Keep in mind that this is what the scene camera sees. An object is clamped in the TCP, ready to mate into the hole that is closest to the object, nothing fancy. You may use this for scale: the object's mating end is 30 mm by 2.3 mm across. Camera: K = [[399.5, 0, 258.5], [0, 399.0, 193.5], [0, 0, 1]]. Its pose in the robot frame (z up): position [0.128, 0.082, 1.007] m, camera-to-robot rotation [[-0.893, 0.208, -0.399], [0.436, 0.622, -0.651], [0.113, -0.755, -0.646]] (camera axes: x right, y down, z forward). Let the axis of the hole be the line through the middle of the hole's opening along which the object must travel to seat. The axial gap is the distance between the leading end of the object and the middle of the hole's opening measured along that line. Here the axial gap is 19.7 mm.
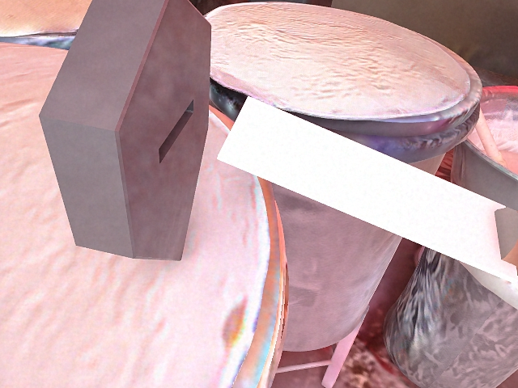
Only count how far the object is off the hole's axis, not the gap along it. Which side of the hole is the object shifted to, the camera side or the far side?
The camera side, 8.5 mm.
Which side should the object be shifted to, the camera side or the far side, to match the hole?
The far side, 8.5 mm.
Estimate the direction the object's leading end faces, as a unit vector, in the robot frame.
[0.76, -0.61, 0.23]
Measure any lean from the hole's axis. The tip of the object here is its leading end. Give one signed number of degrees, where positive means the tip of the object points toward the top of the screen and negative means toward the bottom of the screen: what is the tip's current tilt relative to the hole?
12
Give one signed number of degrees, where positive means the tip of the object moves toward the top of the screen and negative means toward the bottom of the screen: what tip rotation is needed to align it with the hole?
-12
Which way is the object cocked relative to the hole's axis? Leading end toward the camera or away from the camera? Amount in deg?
Toward, 6 degrees
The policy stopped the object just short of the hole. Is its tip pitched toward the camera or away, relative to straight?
Its tip is pitched toward the camera.
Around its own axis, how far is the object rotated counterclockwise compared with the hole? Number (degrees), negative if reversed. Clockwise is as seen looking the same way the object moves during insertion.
+9
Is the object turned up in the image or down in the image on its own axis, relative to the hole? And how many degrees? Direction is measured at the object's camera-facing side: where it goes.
Down, 9 degrees
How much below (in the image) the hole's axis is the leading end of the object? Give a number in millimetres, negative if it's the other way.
-4.7
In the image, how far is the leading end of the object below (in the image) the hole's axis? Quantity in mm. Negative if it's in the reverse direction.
-4.7
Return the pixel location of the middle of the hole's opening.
(177,128)
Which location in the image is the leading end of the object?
(233,125)
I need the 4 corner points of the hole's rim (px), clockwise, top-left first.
(193,98), (193,112), (159,164), (158,149)
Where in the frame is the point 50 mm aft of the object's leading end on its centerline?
(379,189)
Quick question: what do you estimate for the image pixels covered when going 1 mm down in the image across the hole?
3.0
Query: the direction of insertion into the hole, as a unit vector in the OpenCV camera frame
[-0.98, -0.21, 0.07]
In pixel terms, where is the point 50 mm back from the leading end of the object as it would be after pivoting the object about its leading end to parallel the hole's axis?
(395,157)
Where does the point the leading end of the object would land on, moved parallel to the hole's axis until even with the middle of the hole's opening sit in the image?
(172,112)
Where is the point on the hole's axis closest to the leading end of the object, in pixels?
(235,140)
